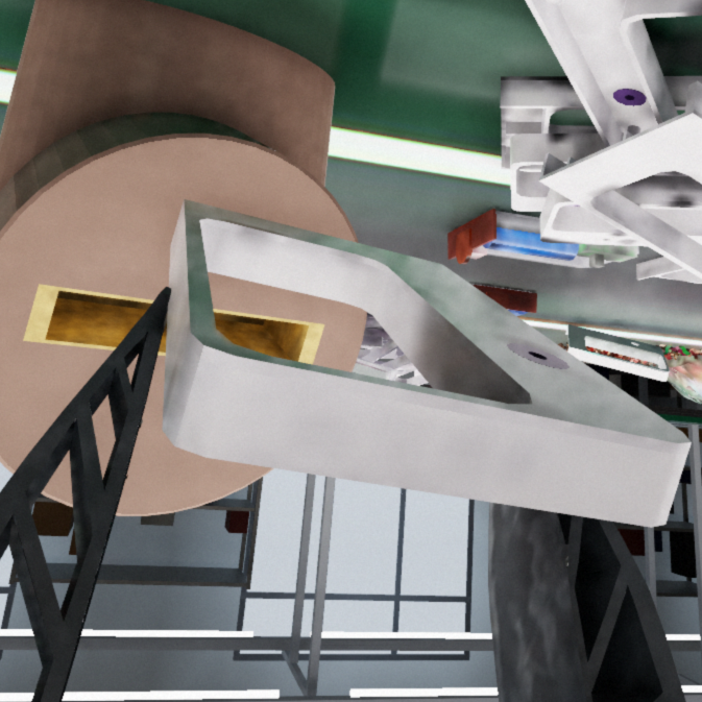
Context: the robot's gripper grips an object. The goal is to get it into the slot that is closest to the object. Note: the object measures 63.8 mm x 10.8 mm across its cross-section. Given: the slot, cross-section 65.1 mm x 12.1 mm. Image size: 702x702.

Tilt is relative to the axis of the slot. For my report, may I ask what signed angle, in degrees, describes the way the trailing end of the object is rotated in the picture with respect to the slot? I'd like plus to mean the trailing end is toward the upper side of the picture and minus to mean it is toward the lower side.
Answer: +6°

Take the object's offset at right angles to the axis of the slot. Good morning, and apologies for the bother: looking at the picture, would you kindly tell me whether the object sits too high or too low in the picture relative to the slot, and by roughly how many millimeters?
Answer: Too high, by 23.6 mm

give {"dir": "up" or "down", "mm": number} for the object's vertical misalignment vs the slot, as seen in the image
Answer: {"dir": "up", "mm": 23.6}

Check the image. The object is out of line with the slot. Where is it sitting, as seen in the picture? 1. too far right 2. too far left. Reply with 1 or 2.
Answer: 1

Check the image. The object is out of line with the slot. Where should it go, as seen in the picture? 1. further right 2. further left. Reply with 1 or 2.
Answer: 2

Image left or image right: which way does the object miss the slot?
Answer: Image right

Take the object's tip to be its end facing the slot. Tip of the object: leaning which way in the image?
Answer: Right

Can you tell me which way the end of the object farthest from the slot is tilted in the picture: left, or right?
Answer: Left
